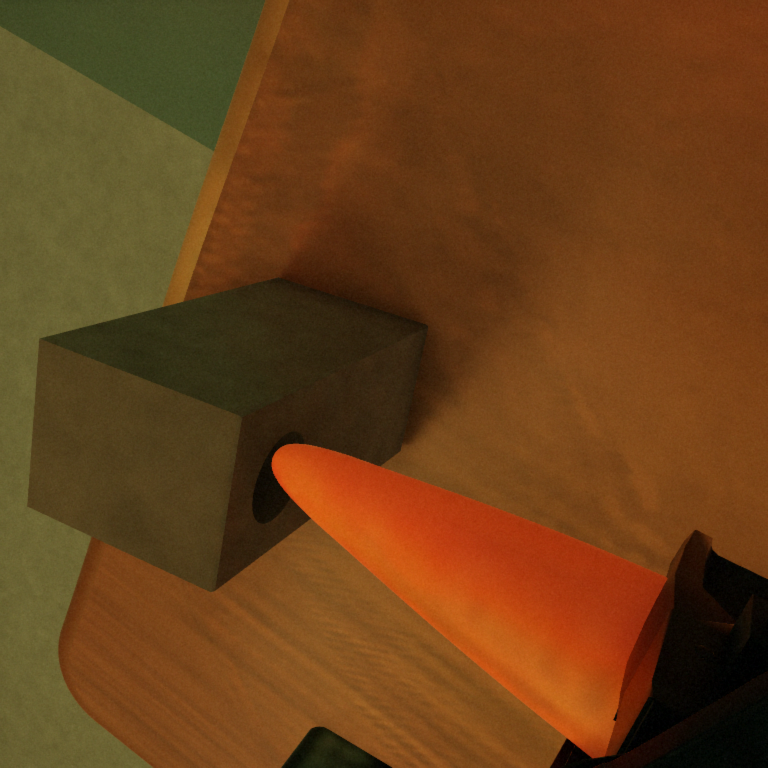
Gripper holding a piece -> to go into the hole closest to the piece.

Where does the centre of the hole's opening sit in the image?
[279, 477]
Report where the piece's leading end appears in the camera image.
[275, 454]
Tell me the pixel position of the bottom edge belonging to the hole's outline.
[260, 523]
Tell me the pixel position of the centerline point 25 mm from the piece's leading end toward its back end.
[402, 529]
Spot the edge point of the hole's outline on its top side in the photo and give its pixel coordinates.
[298, 431]
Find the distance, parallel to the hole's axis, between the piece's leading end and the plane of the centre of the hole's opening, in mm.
7.1 mm
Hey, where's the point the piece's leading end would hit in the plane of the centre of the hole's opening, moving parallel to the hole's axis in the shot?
[239, 440]
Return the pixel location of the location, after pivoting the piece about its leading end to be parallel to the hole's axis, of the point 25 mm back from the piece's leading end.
[411, 508]
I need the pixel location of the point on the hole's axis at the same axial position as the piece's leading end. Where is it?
[312, 490]
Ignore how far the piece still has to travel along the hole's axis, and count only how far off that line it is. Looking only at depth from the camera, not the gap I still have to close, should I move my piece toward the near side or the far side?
Toward the far side.
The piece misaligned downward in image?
No
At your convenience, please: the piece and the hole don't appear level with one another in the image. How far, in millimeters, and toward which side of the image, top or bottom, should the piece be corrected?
Toward the bottom, 3.5 mm
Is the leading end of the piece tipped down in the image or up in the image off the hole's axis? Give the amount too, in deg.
8 deg up
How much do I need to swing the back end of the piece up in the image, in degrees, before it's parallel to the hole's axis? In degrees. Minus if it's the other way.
8
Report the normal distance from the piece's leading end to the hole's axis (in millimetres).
21.8
